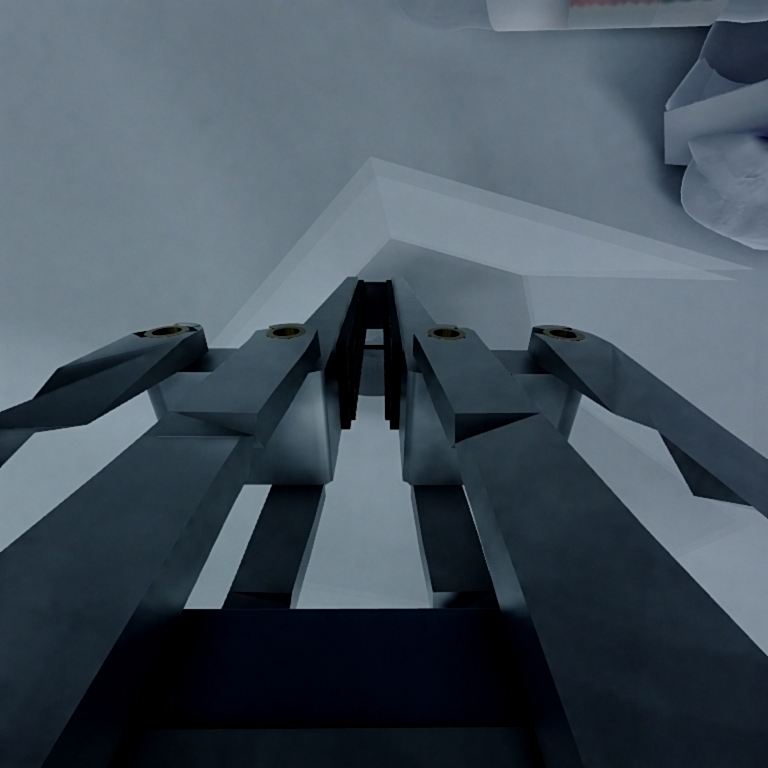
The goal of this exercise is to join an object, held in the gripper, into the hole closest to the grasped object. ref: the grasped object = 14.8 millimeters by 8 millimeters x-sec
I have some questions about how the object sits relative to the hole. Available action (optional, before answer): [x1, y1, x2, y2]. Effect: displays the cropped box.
[310, 260, 420, 370]
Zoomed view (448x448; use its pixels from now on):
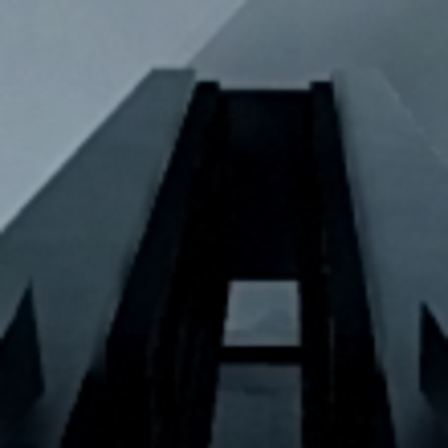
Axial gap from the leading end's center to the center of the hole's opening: 7 mm
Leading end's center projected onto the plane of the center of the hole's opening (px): x=267, y=348
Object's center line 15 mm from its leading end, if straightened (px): x=264, y=130
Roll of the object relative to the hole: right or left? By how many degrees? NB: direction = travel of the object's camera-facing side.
Right, 2 deg
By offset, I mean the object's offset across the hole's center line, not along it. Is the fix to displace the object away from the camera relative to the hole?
No
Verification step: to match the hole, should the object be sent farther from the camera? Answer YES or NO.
NO
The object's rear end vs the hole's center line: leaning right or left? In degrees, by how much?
Right, 1 deg
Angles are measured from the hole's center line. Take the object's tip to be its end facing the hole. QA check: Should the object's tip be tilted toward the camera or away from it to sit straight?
The tip should be tilted 11° away from the camera.
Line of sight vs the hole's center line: 78 deg
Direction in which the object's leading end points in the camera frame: [0.00, 0.99, 0.14]
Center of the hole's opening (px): x=266, y=355
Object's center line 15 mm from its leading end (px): x=266, y=131
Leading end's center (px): x=266, y=280
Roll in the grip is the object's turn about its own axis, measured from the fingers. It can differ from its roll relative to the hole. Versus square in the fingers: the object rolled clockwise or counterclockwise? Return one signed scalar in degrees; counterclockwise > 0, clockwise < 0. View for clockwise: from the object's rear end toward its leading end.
0
